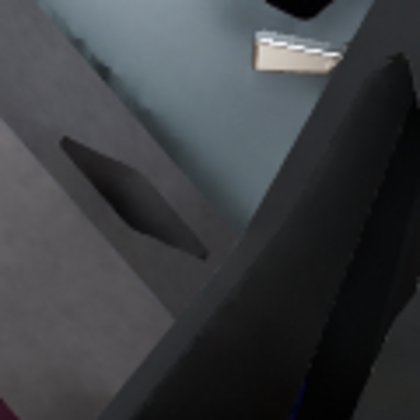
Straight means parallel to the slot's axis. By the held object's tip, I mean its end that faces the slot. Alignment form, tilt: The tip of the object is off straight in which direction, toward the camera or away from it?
The tip is off straight by 5° away from the camera.

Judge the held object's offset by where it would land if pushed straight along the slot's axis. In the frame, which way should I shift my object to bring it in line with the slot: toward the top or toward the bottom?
top

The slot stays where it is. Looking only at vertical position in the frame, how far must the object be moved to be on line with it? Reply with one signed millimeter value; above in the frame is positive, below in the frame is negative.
+3.9 mm

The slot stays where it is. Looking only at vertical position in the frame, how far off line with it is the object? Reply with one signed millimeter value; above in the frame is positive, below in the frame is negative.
-3.9 mm
